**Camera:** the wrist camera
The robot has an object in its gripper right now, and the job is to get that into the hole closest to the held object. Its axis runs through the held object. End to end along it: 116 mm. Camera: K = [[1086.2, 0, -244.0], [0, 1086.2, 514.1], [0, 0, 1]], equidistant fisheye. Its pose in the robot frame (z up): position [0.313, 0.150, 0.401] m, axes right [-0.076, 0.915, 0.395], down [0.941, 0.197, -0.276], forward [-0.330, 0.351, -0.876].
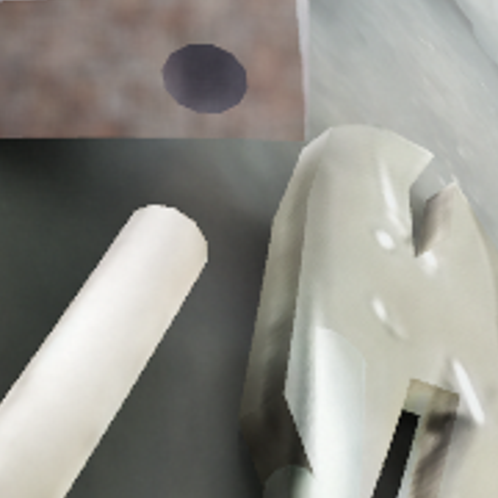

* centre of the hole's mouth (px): (204, 79)
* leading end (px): (170, 235)
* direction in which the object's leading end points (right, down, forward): [0.59, -0.71, 0.38]
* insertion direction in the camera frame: [0.35, -0.84, 0.42]
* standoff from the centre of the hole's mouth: 2.6 cm
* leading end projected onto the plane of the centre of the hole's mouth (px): (191, 102)
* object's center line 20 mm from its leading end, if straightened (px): (146, 369)
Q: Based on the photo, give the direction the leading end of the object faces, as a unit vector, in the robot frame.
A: [-0.84, 0.53, 0.09]
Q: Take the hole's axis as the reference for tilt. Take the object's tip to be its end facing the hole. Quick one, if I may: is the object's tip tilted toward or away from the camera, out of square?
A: Away
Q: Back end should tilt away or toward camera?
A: away
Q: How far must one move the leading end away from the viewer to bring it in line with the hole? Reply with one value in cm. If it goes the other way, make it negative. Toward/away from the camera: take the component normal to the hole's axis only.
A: -0.4
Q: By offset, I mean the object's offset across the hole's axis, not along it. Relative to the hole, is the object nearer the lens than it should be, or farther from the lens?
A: Farther
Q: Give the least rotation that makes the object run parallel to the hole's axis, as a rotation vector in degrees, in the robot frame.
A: [-2, -5, 14]
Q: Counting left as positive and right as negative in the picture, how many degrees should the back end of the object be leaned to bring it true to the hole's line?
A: -15°
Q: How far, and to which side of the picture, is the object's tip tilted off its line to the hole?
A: 15° to the right
